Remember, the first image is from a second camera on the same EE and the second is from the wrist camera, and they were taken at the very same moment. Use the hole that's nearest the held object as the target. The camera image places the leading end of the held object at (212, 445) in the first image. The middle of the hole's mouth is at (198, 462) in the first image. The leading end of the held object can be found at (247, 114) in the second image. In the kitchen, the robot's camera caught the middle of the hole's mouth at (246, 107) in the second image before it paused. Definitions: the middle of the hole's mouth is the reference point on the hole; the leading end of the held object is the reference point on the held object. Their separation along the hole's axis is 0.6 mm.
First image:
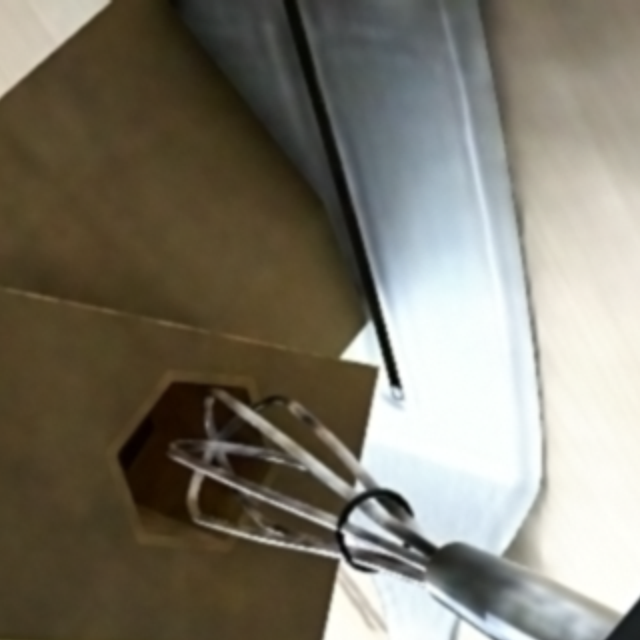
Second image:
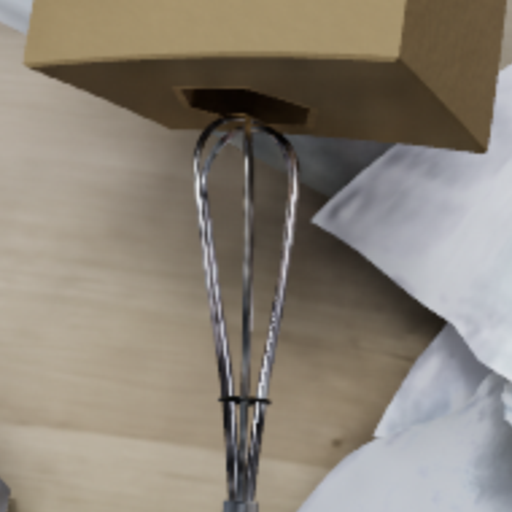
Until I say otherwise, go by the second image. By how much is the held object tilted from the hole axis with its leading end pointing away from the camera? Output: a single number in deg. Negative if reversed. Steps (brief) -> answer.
If it were straight, the held object would be seen about 76° from end-on
It's seen about 69° from end-on
Its back end leans 76 - 69 = 7° nearer to the camera, so its leading end points further from the camera
Final answer: 7
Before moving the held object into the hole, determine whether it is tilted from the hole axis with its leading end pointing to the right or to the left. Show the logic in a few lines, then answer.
Leading end at (247, 114)
50 mm back along its center line: (242, 409)
If it were straight, that would be at (200, 404)
The difference has a component of 42.1 px to the right
At about 6.21 px/mm, that's 42.1 / 6.21 = 6.8 mm
Its back end leans asin(6.8 / 50) = 8° that way, so its leading end points to the left
Final answer: left
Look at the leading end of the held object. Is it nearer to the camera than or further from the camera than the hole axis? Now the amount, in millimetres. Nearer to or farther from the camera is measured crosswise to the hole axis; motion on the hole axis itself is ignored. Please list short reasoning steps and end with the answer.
The second image: leading end at (247, 114), hole at (246, 107)
The first image: leading end at (212, 445), hole at (198, 462)
Let g be the gap along the axis, d the offset away from the second image's camera, and s the offset to the right in the second image
s ≈ 0.3 mm
In the second image it looks 1.3 mm out along the axis: 0.97 g + 0.25 d = 1.3
In the first image it looks -2.7 mm across the axis (down is positive): -0.93 d - 0.36 s = -2.7
Solving: g = 0.6 mm, d = 2.8 mm
Final answer: 2.8 mm further
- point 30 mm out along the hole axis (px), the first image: (332, 509)
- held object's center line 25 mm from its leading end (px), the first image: (286, 484)
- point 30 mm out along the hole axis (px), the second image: (218, 281)
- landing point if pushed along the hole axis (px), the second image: (247, 111)
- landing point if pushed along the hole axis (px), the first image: (210, 444)
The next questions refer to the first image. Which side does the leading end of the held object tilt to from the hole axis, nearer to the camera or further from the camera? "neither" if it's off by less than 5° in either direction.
further
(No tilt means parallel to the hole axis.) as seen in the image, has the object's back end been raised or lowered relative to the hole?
it's been lowered.
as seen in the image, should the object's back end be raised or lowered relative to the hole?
it should be raised.
